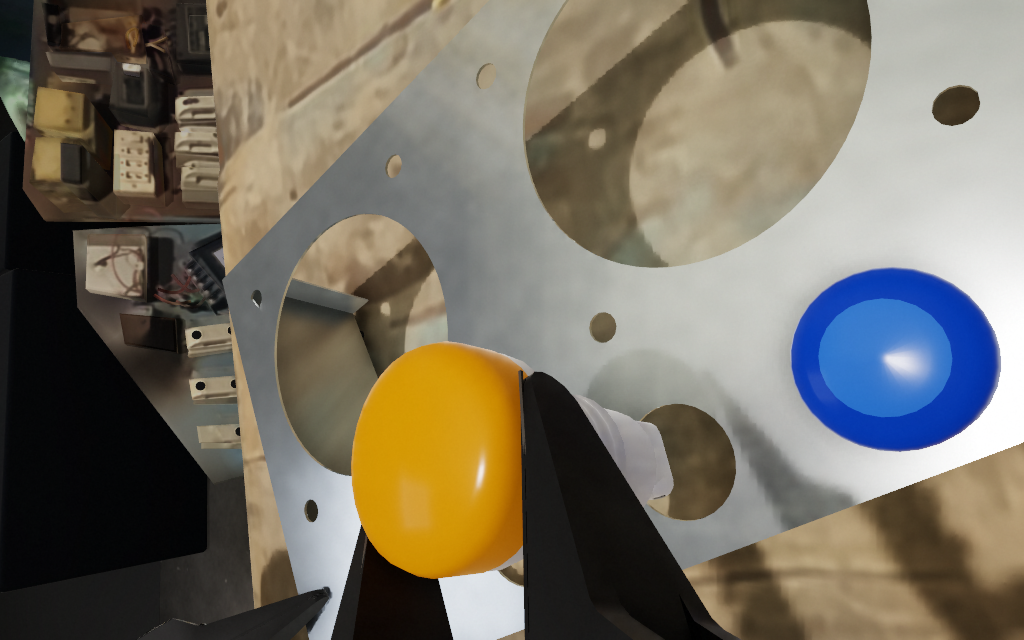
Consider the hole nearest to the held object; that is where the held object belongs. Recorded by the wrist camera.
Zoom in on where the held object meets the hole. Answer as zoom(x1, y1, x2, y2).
zoom(390, 180, 850, 640)
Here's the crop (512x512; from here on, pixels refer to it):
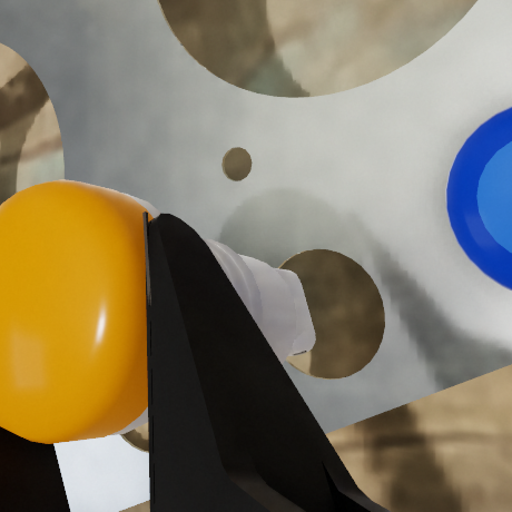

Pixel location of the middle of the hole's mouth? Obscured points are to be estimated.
[321, 313]

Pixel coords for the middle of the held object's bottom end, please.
[272, 321]

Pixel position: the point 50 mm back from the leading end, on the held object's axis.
[19, 304]

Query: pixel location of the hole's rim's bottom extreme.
[338, 379]

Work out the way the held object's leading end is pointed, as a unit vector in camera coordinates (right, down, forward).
[0.65, 0.19, 0.74]

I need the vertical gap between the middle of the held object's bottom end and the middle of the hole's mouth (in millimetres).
17 mm

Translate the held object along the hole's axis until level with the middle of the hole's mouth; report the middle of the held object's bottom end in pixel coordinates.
[319, 311]

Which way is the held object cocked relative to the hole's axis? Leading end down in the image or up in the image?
down

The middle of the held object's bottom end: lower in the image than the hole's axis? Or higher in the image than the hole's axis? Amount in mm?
0 mm

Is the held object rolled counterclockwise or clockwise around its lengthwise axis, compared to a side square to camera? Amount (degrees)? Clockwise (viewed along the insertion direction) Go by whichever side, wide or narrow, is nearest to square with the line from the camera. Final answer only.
counterclockwise, 18.7 degrees

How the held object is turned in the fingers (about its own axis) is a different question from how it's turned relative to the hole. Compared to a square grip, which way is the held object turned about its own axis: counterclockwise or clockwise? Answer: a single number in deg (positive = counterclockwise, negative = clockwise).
-10.7

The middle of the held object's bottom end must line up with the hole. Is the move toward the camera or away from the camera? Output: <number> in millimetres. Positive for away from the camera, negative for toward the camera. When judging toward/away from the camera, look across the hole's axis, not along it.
0

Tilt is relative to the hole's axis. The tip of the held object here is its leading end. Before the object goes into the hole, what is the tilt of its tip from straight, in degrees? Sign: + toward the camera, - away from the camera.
+1.8°

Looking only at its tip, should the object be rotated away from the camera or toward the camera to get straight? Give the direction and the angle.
Away from the camera, 1.8°

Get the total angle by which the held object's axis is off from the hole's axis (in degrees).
8.0 degrees
